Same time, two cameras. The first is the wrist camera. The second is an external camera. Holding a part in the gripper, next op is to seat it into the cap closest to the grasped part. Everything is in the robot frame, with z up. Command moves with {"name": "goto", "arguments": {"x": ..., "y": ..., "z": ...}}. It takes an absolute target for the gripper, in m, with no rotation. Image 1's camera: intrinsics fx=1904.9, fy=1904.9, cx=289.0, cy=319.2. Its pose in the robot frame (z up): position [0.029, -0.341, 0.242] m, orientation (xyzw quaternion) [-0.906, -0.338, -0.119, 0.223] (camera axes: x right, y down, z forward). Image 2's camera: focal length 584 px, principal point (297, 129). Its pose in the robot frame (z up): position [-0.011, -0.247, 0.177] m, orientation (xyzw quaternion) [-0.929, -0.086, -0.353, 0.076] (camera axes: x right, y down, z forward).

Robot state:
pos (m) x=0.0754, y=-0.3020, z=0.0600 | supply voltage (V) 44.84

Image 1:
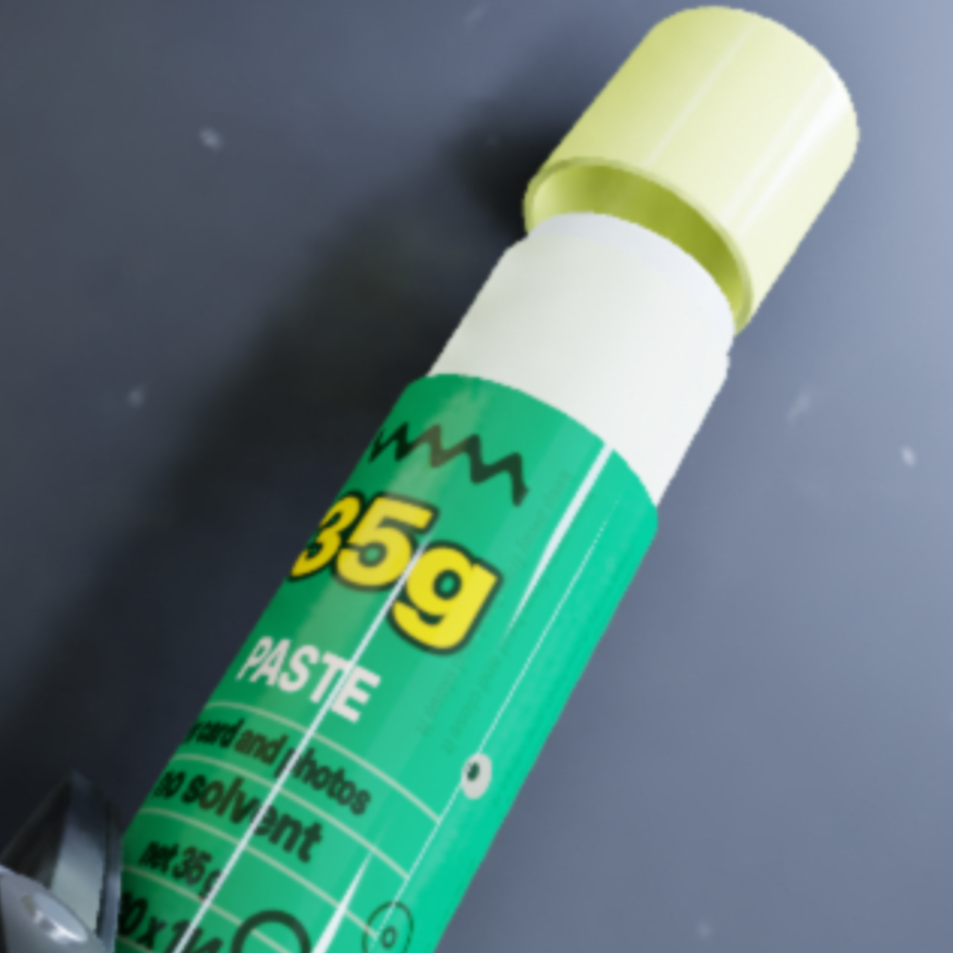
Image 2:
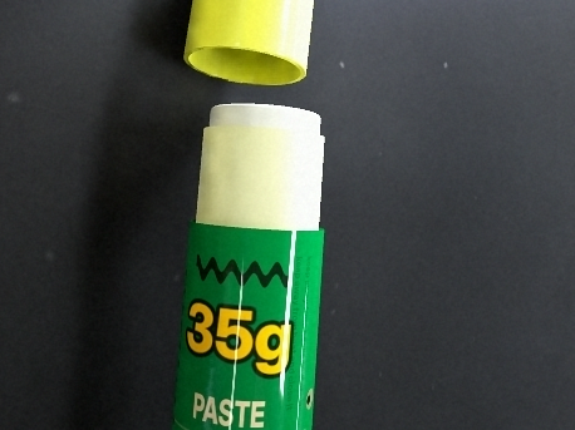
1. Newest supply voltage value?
44.84 V
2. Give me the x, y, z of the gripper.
x=0.0754, y=-0.3020, z=0.0600
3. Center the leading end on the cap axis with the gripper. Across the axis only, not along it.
{"name": "goto", "arguments": {"x": 0.0765, "y": -0.3020, "z": 0.0480}}
